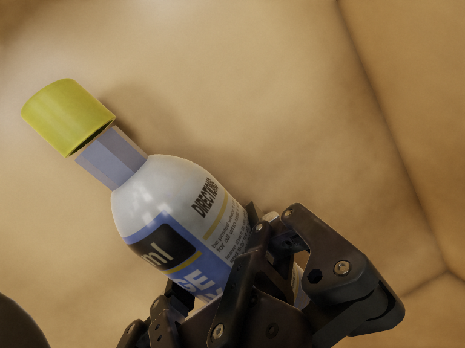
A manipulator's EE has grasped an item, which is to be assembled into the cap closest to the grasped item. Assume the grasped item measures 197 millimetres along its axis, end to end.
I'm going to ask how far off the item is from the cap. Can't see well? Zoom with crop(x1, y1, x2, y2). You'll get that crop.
crop(10, 40, 210, 240)
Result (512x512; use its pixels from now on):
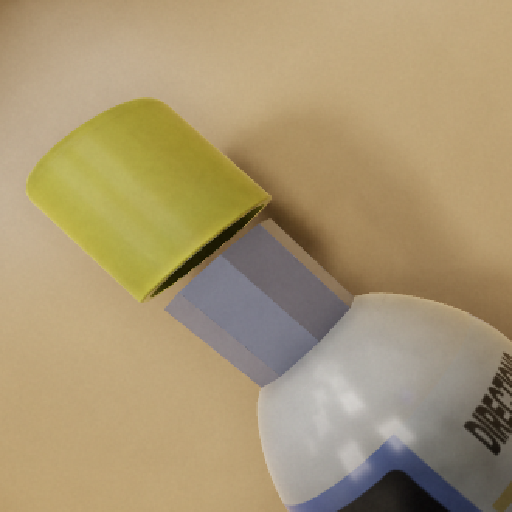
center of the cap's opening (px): (209, 249)
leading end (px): (219, 261)
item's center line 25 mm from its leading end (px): (311, 342)
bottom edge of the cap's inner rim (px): (150, 297)
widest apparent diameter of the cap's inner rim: 146 px
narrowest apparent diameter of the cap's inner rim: 10 px
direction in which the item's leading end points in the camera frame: [-0.62, -0.69, -0.38]
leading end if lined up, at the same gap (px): (221, 260)
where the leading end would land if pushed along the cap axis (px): (206, 251)
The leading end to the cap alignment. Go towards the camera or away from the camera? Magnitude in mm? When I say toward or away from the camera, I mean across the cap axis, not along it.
Can't tell exactly from this view: probably between 11.0 mm towards and 8.0 mm away. A closer look or another angle would help.
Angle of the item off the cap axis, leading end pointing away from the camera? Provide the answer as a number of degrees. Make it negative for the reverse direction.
0.8
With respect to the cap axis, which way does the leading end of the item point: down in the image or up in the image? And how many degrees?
1.1 deg down
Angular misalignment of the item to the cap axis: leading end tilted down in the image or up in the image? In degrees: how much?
1.1 deg down
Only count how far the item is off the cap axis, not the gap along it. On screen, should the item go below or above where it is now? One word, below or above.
above
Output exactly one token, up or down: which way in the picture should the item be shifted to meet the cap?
up
